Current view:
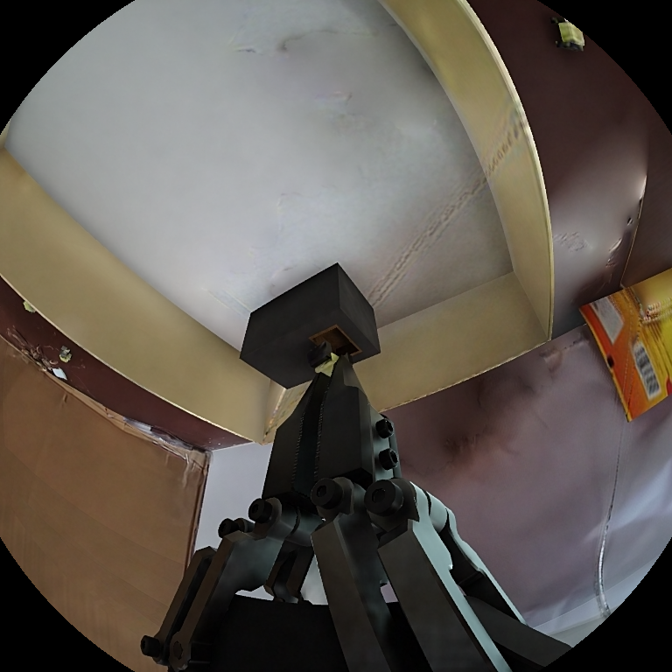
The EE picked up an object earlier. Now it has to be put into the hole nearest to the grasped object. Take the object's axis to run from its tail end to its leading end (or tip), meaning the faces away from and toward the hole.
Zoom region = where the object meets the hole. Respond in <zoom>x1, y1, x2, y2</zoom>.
<zoom>280, 300, 380, 400</zoom>
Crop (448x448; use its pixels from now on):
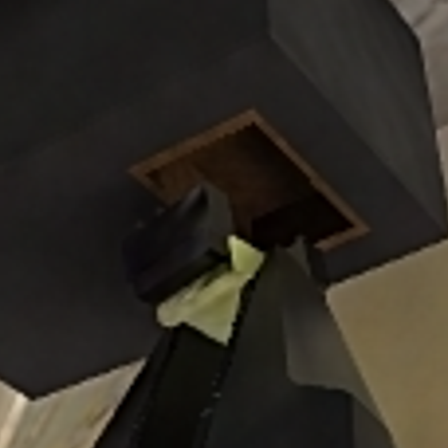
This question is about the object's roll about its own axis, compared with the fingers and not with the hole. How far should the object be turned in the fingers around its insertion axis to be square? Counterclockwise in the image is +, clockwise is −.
-5°
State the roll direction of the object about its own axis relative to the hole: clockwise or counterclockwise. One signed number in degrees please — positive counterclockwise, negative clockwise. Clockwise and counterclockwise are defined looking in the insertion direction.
8
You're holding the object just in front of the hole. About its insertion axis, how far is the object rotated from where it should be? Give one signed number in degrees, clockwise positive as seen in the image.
-8°
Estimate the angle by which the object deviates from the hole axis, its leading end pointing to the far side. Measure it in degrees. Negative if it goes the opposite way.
-1
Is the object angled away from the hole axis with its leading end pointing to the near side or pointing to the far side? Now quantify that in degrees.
1° to the near side
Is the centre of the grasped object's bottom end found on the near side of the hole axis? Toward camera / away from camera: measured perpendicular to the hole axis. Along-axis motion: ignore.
No
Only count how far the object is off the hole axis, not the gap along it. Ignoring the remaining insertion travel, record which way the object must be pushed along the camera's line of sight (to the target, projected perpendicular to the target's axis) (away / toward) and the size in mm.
Toward, 2.5 mm
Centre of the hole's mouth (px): (253, 201)
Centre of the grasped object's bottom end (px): (221, 230)
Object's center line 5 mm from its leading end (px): (229, 273)
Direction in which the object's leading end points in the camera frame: [-0.16, -0.75, 0.64]
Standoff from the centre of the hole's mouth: 1.4 mm
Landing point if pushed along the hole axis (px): (221, 218)
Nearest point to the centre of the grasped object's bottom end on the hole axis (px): (253, 212)
